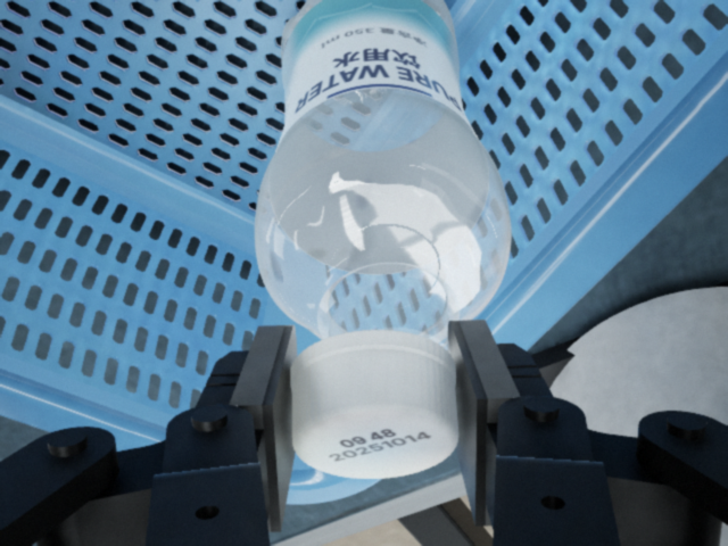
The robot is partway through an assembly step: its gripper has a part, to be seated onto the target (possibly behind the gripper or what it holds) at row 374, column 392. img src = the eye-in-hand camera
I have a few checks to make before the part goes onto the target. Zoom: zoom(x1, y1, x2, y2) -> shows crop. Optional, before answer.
zoom(190, 160, 500, 470)
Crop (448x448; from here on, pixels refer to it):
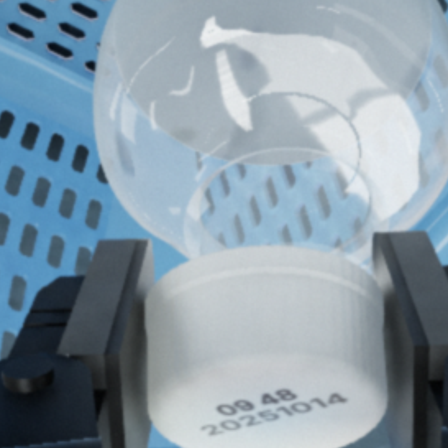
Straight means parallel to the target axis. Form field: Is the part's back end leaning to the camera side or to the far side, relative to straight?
The back end leans 15° to the far side.
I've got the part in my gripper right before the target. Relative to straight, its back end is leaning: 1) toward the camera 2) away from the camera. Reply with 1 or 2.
2
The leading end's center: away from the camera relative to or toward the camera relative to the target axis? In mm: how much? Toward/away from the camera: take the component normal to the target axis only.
7 mm toward
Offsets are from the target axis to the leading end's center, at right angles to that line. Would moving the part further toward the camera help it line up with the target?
No
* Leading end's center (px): (263, 308)
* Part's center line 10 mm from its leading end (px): (266, 380)
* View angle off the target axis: 46°
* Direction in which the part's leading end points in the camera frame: [-0.03, -0.81, 0.59]
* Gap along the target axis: 6 mm
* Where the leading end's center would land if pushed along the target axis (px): (262, 276)
